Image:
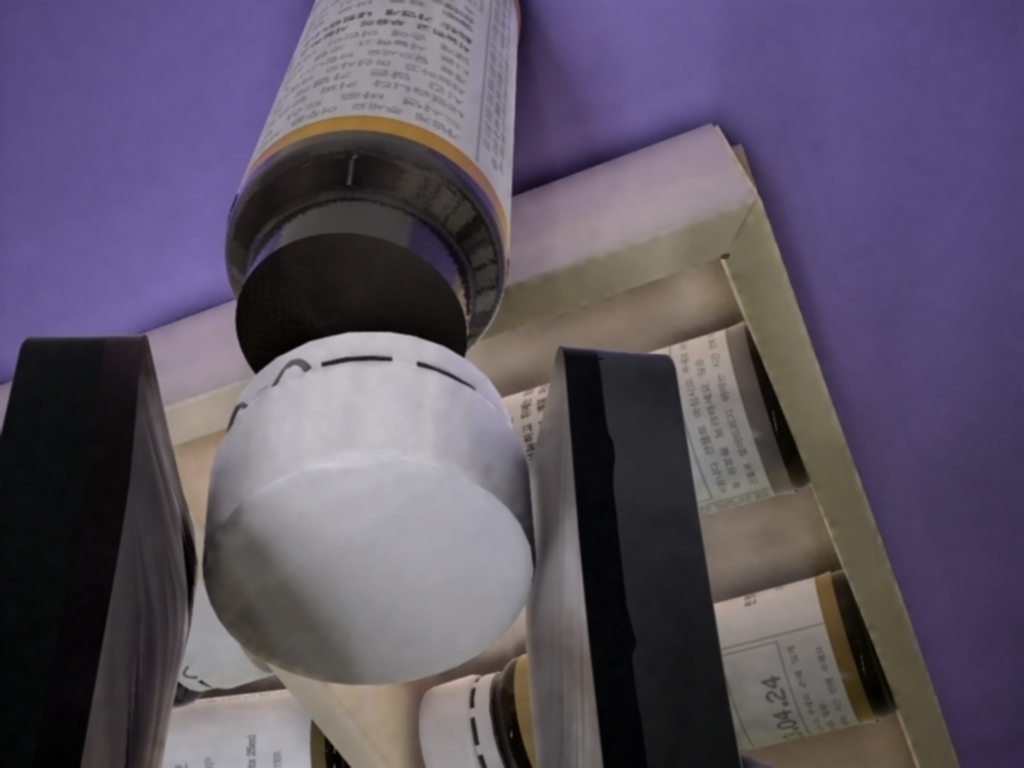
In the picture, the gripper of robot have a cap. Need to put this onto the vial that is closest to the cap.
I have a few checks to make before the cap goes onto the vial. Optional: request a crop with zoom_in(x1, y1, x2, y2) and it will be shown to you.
zoom_in(90, 50, 680, 640)
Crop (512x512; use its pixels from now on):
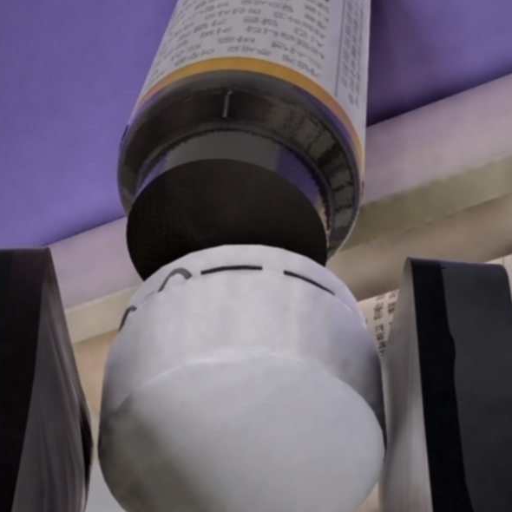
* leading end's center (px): (244, 343)
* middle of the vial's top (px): (227, 246)
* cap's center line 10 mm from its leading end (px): (244, 428)
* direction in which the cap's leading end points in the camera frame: [-0.09, -0.61, 0.79]
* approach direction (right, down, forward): [0.02, -0.60, 0.80]
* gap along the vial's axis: 11 mm
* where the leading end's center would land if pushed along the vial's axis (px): (257, 268)
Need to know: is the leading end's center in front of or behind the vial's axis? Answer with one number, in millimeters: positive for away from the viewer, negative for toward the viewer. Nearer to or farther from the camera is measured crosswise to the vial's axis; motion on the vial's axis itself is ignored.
2
